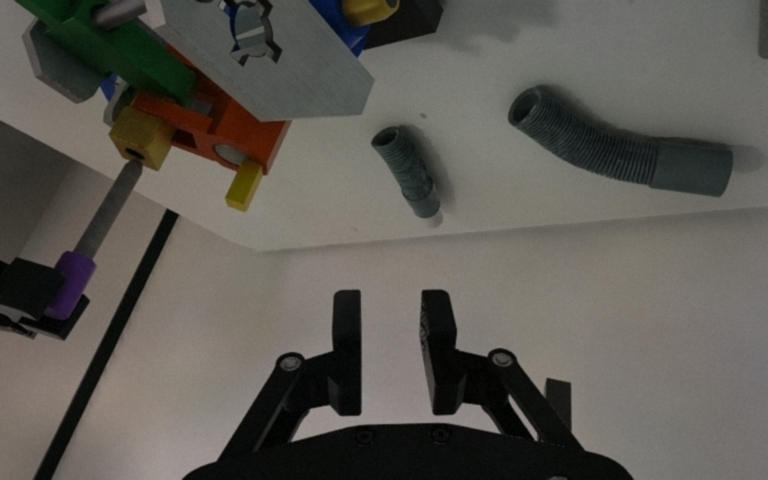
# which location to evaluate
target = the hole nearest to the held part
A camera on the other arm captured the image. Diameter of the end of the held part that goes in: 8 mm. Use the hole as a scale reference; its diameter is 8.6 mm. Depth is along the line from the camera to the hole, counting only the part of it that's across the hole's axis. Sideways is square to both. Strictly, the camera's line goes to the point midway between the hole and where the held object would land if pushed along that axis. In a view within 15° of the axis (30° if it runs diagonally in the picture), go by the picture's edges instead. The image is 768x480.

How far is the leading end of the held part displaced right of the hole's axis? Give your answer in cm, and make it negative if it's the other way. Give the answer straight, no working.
+0.28
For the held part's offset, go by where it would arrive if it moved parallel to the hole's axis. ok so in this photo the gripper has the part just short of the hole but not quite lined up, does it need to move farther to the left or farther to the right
farther to the left
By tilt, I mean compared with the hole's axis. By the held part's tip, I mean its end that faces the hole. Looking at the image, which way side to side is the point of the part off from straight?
Right
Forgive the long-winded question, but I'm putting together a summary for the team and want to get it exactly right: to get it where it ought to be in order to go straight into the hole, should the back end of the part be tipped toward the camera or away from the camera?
Away
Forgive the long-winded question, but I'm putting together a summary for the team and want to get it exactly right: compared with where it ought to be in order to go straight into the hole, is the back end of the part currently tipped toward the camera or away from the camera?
Toward
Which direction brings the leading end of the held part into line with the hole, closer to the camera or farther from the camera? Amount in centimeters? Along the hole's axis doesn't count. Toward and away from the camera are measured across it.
0.21 cm farther
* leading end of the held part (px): (137,162)
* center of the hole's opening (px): (134,153)
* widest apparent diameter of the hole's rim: 21 px
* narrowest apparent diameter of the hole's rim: 6 px
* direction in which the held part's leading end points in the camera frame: [0.21, -0.83, 0.52]
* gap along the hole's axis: 0.35 cm
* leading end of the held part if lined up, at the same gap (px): (130,160)
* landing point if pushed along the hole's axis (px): (141,155)
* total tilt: 12°
